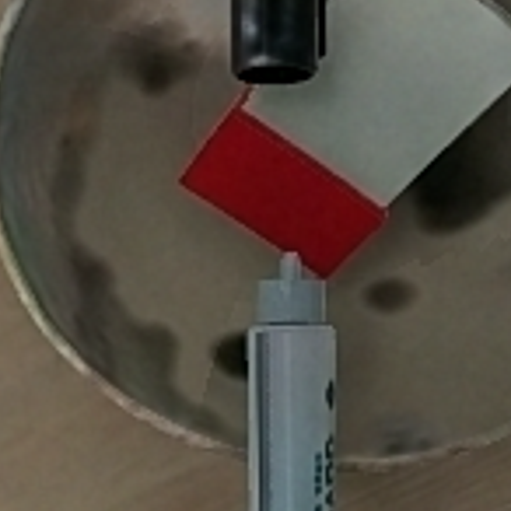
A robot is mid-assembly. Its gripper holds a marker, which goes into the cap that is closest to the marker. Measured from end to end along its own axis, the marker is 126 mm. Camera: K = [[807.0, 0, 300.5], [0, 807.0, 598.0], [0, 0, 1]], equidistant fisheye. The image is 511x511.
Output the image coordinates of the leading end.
[290, 252]

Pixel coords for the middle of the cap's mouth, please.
[274, 75]

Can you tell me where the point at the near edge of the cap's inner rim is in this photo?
[274, 65]

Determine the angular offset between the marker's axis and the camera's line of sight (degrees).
83

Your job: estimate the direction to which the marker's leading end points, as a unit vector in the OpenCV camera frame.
[-0.01, -0.95, -0.30]

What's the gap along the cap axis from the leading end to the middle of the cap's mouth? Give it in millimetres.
31.8 mm

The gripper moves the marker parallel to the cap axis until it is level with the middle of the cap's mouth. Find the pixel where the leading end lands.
[288, 77]

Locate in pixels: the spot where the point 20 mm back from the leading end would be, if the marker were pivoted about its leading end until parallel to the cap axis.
[292, 365]

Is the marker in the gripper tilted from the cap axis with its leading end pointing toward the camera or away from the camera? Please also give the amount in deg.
4 deg away

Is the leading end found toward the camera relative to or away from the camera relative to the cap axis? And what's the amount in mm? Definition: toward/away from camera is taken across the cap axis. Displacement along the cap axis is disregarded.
Hard to tell from this view: probably between 4.0 mm toward and 7.0 mm away. I'd look again from closer, or from another side.
